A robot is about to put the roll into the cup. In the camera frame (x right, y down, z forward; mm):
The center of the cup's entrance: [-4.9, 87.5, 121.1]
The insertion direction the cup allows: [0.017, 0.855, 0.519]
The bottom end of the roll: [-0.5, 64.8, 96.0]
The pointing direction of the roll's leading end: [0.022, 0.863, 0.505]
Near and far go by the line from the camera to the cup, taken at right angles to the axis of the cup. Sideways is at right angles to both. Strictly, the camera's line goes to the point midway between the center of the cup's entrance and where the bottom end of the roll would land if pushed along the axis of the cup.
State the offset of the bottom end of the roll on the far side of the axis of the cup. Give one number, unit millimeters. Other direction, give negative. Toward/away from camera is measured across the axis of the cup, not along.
-10.0
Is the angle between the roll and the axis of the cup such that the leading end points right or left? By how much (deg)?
0°
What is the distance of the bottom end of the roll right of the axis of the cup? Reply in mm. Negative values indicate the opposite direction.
4.1
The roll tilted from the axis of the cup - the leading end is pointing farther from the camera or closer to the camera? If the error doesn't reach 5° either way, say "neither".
neither
